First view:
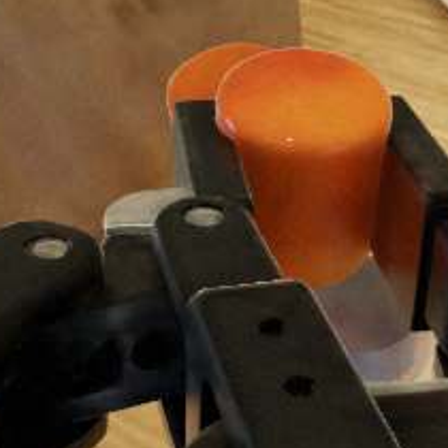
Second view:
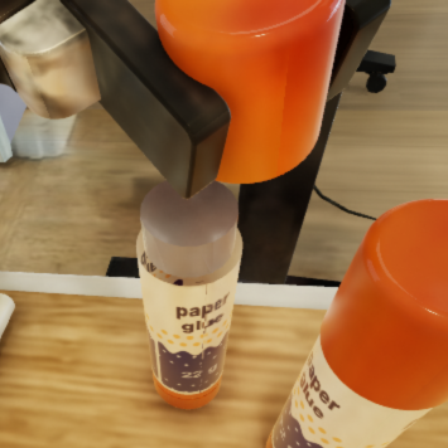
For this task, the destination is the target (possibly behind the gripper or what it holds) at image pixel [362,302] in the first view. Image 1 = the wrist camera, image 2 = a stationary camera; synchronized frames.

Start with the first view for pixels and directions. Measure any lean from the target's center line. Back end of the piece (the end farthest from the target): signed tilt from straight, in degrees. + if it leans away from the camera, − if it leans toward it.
5°

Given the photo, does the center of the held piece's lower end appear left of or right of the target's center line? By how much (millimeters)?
left, 10.8 mm

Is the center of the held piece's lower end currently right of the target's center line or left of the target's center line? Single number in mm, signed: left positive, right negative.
10.8

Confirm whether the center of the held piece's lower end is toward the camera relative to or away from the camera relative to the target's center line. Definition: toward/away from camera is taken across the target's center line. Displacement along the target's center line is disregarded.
away

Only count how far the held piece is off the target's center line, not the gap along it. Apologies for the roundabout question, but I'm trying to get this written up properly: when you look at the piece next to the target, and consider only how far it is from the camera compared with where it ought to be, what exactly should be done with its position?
Move it closer to the camera
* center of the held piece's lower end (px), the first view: [291, 232]
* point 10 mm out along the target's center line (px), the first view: [360, 264]
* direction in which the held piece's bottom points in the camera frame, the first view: [0.02, 0.82, 0.57]
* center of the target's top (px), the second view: [188, 208]
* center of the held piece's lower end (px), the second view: [245, 128]
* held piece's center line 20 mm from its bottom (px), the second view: [245, 31]
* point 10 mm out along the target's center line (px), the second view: [189, 172]
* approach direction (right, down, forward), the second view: [0.10, 0.55, 0.83]
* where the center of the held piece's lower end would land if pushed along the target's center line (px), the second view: [236, 195]
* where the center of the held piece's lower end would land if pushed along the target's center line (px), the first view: [299, 299]

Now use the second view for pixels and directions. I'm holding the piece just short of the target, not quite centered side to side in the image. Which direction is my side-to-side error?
Rightward.
